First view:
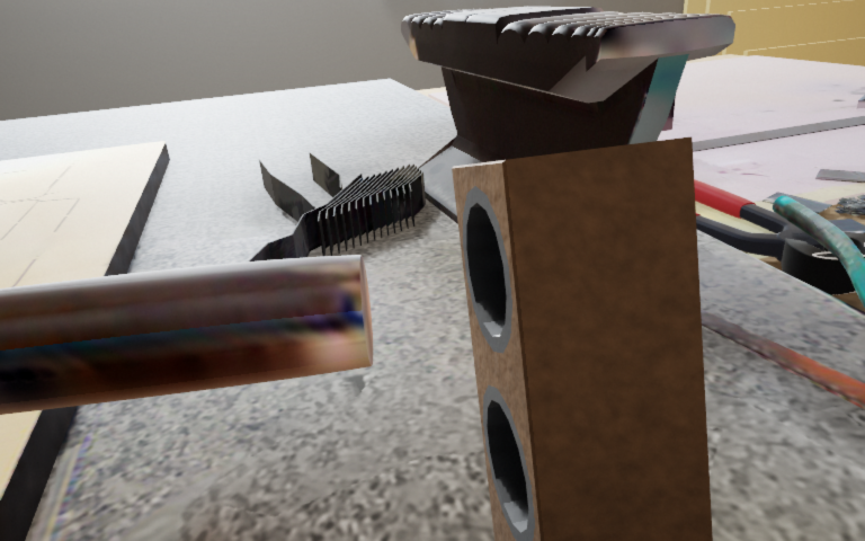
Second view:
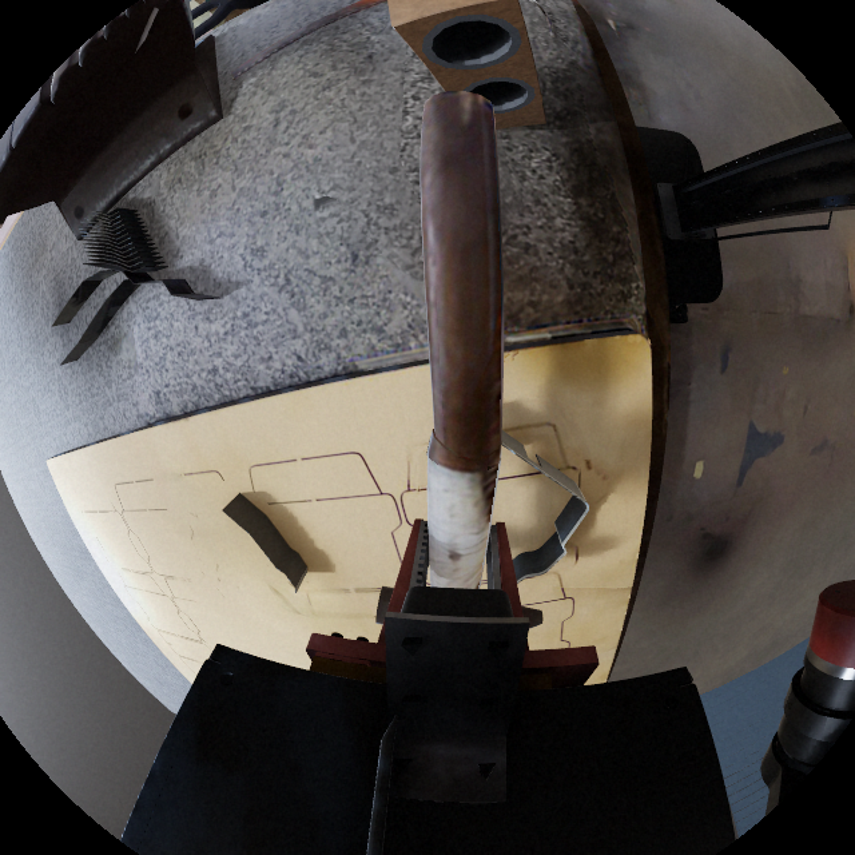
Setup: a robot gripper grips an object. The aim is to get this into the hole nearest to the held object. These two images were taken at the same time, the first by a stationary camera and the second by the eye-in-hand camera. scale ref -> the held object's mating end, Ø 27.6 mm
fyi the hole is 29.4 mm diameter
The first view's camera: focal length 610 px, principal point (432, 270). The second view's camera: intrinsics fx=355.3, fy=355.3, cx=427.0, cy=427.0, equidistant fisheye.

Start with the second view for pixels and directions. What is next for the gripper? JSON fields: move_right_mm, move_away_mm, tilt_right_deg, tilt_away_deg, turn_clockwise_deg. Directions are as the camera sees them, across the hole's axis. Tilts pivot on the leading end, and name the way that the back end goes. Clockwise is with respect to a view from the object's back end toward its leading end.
{"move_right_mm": 9.8, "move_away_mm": -8.8, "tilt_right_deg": 6, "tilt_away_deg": 1, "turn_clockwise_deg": 0}
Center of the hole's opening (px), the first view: (484, 270)
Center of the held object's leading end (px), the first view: (368, 310)
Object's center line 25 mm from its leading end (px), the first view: (257, 321)
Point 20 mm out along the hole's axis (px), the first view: (393, 284)
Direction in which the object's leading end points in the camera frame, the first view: [0.99, -0.10, 0.07]
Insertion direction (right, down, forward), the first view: [0.97, -0.15, 0.17]
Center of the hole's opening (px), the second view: (472, 44)
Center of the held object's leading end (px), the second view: (458, 106)
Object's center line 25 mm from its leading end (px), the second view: (460, 162)
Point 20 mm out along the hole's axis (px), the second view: (481, 81)
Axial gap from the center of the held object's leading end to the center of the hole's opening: 25.2 mm
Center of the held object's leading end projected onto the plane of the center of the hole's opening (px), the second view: (449, 60)
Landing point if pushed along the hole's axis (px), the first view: (474, 293)
